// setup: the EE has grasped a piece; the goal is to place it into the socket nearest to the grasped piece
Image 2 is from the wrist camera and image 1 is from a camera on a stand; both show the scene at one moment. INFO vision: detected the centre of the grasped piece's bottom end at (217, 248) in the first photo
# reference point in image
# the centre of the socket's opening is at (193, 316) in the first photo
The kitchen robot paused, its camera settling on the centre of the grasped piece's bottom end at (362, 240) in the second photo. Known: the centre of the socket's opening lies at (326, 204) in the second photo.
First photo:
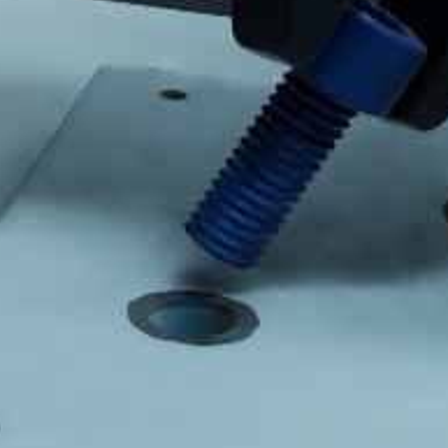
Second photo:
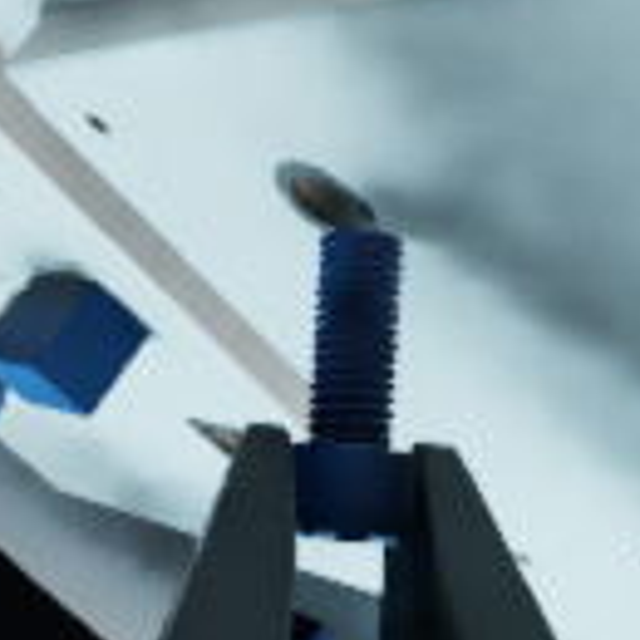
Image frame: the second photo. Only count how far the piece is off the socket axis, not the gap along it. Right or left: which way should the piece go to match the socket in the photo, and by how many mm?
Left, 5 mm

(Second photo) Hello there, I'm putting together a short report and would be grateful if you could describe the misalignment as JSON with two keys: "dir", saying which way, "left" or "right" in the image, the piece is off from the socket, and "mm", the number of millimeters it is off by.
{"dir": "right", "mm": 5}

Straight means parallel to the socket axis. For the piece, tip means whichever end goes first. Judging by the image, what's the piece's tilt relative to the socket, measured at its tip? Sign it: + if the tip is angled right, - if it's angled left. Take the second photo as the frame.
-29°

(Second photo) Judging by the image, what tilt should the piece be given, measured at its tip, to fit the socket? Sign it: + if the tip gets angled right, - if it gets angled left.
29°

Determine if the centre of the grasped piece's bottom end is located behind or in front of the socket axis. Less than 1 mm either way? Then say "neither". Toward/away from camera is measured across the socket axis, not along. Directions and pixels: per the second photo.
in front

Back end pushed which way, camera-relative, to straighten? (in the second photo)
Toward the camera.

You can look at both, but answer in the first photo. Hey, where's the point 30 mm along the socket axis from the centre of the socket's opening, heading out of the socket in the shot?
(214, 23)

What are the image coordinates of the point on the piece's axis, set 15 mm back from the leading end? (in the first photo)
(300, 126)

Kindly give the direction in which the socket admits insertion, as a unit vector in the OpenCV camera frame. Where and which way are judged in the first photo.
[-0.12, 0.90, 0.42]

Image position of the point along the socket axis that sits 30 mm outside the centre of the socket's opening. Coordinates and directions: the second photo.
(160, 445)

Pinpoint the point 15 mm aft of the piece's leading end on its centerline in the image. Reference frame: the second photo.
(350, 395)

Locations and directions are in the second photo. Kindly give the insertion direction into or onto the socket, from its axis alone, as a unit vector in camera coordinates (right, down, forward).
[0.55, -0.76, 0.36]

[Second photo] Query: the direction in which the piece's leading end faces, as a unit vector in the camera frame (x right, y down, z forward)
[0.09, -0.96, 0.26]

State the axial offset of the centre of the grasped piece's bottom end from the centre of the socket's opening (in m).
0.004

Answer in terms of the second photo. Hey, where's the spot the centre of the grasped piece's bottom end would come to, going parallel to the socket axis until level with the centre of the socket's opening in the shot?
(383, 208)

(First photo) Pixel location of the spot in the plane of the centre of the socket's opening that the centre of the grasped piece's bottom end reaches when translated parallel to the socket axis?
(215, 285)
